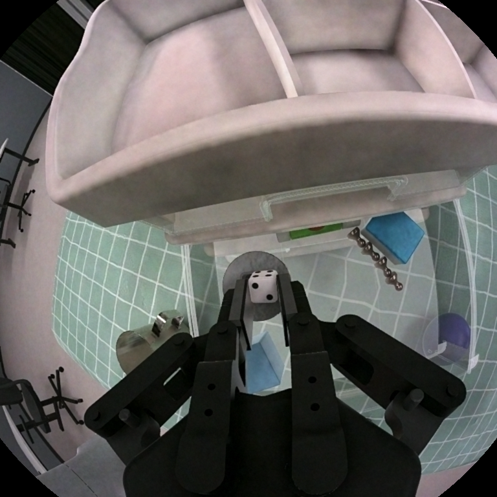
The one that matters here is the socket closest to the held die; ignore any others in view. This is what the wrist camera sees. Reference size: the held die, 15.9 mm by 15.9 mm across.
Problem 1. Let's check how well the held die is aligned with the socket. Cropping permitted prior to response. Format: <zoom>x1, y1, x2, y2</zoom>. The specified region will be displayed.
<zoom>210, 220, 310, 320</zoom>
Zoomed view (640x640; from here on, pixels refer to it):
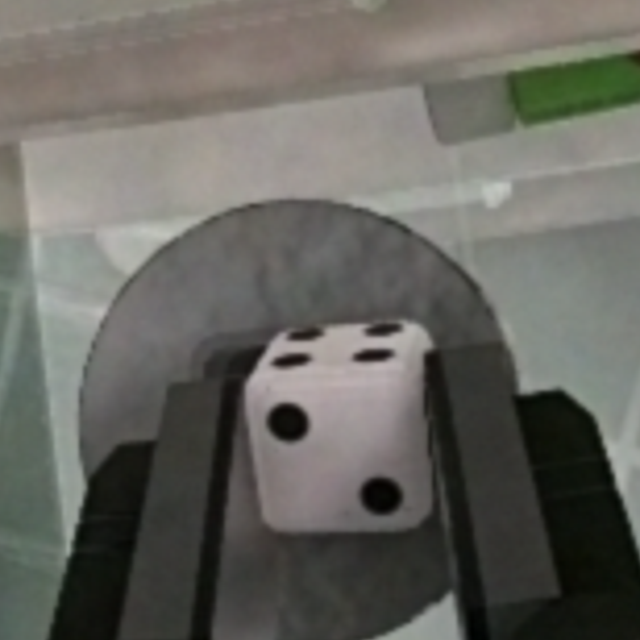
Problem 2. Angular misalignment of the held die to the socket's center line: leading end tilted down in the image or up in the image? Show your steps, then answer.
Leading end at (359,395)
10 mm back along its center line: (344,434)
If it were straight, that would be at (341,397)
The difference has a component of 37.3 px down in the image
At about 10.96 px/mm, that's 37.3 / 10.96 = 3.4 mm
Its rear end leans asin(3.4 / 10) = 20° that way, so its leading end points up in the image
=> Up
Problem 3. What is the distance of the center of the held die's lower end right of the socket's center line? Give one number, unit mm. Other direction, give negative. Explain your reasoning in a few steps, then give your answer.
Leading end at (359,395), socket at (291,426)
Gap along the axis ≈ 12.3 mm
Pushed straight in, it lands at (378,393)
Its miss has a component of 86.7 px right
Scale that way ≈ 9.19 px/mm
Offset = 86.7 / 9.19 = 9.4 mm
=> 9.4
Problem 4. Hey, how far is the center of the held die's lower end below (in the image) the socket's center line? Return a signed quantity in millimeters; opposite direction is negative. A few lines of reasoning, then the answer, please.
Leading end at (359,395), socket at (291,426)
Gap along the axis ≈ 12.3 mm
Pushed straight in, it lands at (378,393)
Its miss has a component of 32.5 px up in the image
Scale that way ≈ 9.3 px/mm
Offset = 32.5 / 9.3 = 3.5 mm
=> -3.5
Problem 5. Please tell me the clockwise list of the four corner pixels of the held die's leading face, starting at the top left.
(273,326), (430,315), (445,463), (292,471)
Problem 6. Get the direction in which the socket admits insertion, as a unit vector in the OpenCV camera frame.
[0.24, 0.14, 0.96]
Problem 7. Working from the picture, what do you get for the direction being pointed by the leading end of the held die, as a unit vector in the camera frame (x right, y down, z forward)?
[0.21, -0.21, 0.95]
